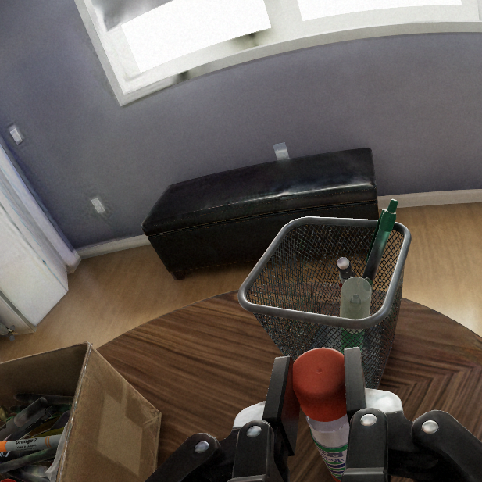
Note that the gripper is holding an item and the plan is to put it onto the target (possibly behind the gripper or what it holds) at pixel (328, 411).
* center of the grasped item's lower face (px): (327, 396)
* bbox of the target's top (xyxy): [305, 391, 351, 433]
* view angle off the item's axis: 31°
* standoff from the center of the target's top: 15.3 mm
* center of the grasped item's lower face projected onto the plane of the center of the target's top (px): (332, 411)
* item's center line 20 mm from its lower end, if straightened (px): (319, 373)
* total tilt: 1°
